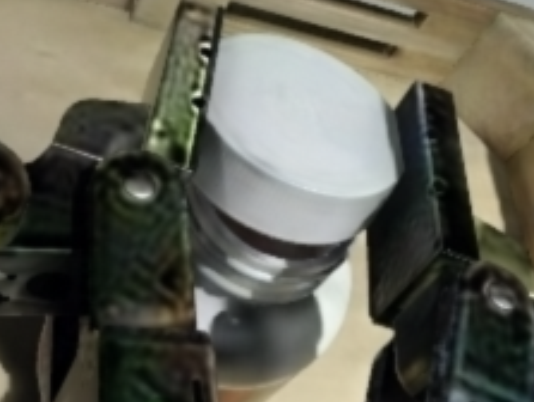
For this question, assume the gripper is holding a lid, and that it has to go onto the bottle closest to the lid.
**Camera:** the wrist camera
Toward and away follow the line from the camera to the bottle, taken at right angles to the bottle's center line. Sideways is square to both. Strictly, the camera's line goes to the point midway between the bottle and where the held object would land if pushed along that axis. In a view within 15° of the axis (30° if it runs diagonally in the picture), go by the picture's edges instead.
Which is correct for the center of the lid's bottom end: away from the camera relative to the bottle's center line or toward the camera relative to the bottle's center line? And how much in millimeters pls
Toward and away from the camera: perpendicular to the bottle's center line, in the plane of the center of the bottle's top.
toward, 5 mm
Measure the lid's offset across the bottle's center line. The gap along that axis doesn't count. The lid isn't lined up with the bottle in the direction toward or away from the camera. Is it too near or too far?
Too near
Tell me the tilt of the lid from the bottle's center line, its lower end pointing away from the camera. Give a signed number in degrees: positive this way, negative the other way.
-10
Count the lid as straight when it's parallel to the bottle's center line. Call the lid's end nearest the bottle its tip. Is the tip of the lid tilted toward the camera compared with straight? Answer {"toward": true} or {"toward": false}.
{"toward": true}
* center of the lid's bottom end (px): (276, 154)
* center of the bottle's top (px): (280, 182)
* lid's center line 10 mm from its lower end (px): (299, 113)
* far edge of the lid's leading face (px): (316, 105)
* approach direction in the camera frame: [-0.38, 0.62, 0.69]
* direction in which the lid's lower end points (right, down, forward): [-0.38, 0.76, 0.54]
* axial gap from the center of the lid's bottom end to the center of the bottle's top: 11 mm
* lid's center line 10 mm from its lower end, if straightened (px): (300, 122)
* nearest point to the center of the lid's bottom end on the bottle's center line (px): (305, 150)
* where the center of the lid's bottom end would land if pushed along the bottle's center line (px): (253, 186)
